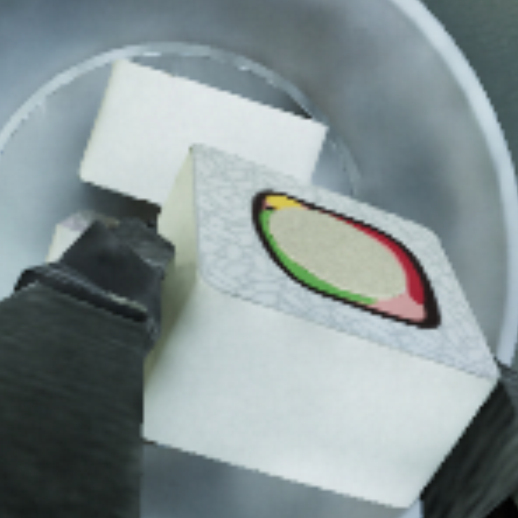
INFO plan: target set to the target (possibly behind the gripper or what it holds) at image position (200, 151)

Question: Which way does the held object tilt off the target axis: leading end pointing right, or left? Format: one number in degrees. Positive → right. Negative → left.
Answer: -2
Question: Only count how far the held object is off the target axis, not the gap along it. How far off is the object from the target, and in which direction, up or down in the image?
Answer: 15.2 mm down
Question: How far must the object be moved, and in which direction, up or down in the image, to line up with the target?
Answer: 15.2 mm up
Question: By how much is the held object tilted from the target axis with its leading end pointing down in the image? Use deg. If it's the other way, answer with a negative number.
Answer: -23
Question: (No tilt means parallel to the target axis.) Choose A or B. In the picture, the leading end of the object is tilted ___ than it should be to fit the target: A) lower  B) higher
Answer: B
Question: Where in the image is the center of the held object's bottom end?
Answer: (250, 247)
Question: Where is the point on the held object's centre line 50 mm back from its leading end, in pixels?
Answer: (283, 458)
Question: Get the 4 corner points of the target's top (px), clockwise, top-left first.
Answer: (117, 57), (323, 122), (283, 245), (78, 181)
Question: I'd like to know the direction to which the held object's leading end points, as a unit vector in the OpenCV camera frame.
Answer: [-0.09, -0.48, 0.87]
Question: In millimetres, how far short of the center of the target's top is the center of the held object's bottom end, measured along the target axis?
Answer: Can't tell exactly when looking along the axis: probably 0 to 16 mm. A look from the side would settle it.
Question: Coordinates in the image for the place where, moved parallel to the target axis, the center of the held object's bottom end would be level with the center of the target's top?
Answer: (248, 242)
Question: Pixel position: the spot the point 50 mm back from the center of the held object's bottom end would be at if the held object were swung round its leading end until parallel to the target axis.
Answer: (268, 298)
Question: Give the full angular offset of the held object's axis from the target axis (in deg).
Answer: 23°
